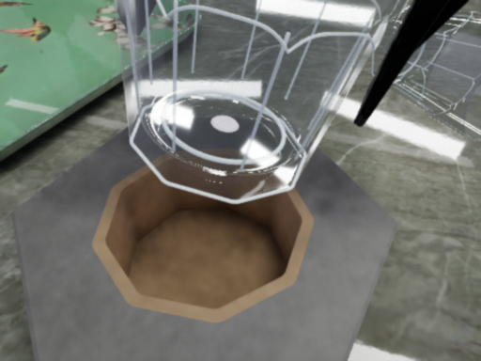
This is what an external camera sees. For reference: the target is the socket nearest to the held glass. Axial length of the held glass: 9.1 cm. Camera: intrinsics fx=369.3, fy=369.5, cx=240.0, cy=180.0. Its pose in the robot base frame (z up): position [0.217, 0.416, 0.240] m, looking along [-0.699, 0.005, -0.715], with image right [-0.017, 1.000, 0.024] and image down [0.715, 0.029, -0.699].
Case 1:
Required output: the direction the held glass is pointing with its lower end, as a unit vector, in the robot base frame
[0.08, -0.18, -0.98]
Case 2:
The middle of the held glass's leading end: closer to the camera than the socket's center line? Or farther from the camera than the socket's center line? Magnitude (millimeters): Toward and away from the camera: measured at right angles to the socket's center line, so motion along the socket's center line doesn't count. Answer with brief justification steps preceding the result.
Lower end at (221, 141), socket at (205, 216)
Gap along the axis ≈ 22.9 mm
Pushed straight in, it lands at (221, 185)
Its miss has a component of 30.8 px farther from the camera
Scale that way ≈ 1.92 px/mm
Offset = 30.8 / 1.92 = 16.0 mm
Answer: farther, 16.0 mm
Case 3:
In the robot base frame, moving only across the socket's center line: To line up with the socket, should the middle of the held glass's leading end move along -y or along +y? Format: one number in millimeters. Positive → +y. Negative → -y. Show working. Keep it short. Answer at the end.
Move right ≈ -6.9 mm, along [-0.10, 1.00, 0.00]
Move farther from the camera ≈ -16.0 mm, along [-1.00, -0.10, 0.00]
y: -6.9 × 1.0 + -16.0 × -0.1 = -5.3 mm
Answer: -5.3
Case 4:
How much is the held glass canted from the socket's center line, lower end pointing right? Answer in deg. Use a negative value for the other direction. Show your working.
Lower end at (221, 141)
30 mm back along its center line: (237, 64)
If it were straight, that would be at (219, 65)
The difference has a component of 18.6 px right
At about 3.25 px/mm, that's 18.6 / 3.25 = 5.7 mm
Its rear end leans asin(5.7 / 30) = 11° that way, so its lower end points left
Answer: -11
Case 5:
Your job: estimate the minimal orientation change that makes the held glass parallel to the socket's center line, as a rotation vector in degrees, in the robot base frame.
[11, 5, 0]
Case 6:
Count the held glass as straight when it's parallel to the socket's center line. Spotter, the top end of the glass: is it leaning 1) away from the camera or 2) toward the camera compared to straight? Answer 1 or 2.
1
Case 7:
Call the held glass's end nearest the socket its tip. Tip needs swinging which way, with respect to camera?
Away from the camera.
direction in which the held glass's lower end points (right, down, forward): [-0.21, 0.74, 0.64]
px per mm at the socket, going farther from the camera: 2.1
